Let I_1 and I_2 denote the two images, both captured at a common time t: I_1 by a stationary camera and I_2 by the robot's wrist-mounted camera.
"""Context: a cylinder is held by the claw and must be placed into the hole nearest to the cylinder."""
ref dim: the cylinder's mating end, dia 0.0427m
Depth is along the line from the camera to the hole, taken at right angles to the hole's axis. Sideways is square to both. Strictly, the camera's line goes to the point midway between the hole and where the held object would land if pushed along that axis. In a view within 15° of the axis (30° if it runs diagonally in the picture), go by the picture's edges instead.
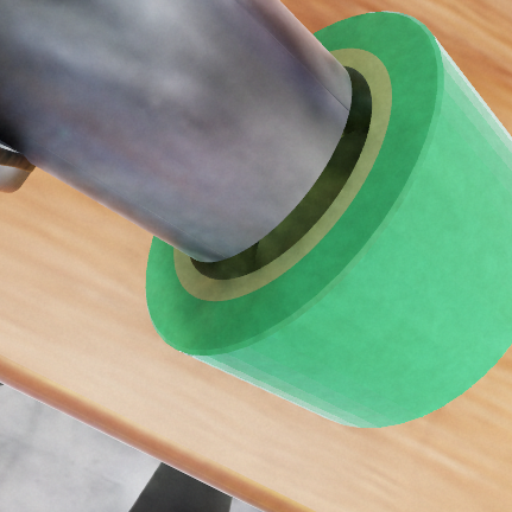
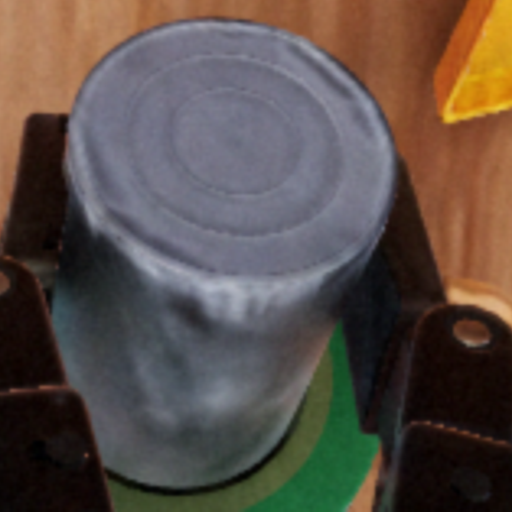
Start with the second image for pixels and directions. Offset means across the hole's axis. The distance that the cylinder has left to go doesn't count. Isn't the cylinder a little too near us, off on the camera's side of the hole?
Yes
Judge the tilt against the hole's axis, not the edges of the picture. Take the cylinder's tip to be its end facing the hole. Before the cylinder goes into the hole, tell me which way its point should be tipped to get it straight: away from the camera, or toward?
Away
